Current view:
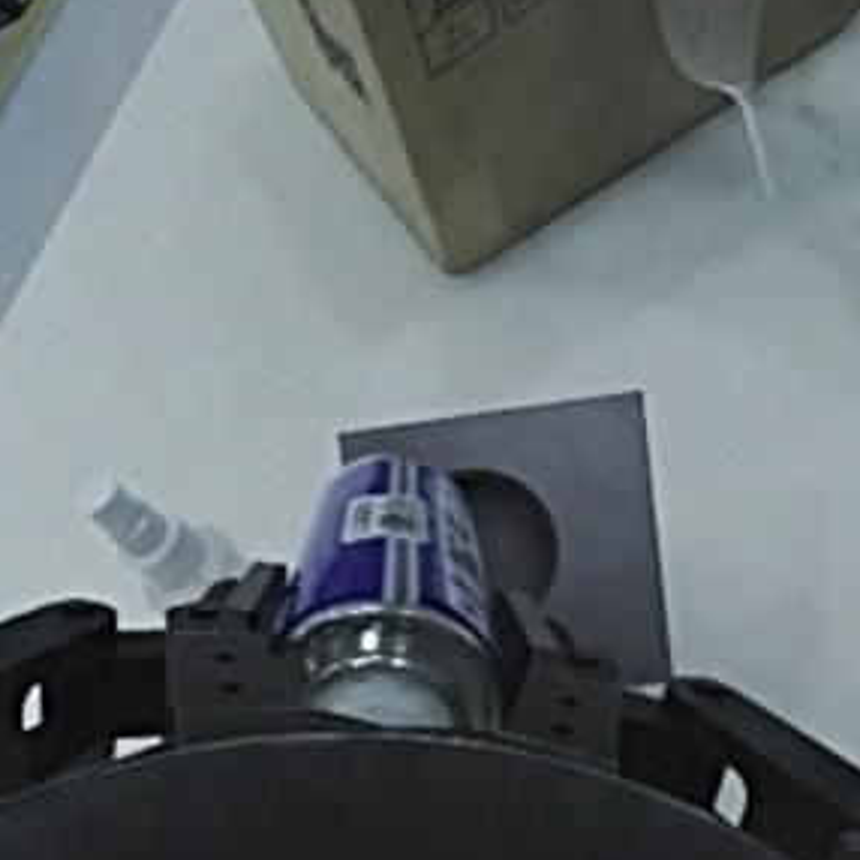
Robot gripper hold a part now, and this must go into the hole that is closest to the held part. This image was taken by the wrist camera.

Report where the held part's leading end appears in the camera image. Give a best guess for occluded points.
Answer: (390, 532)
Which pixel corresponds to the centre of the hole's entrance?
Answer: (473, 554)
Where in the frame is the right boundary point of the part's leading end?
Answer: (471, 532)
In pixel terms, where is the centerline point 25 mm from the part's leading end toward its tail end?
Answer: (388, 569)
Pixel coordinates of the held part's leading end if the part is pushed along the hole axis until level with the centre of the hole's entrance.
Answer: (390, 535)
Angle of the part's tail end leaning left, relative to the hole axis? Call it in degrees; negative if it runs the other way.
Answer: 1.2
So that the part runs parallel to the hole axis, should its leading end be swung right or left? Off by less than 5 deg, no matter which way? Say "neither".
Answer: neither
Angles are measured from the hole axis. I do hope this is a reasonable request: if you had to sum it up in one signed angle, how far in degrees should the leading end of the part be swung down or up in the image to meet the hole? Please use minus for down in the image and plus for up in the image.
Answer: -25.3°
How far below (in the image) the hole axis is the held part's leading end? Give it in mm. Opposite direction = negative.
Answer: -6
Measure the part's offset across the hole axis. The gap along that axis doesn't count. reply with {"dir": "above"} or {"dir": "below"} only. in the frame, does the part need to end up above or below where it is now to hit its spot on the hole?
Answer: {"dir": "below"}
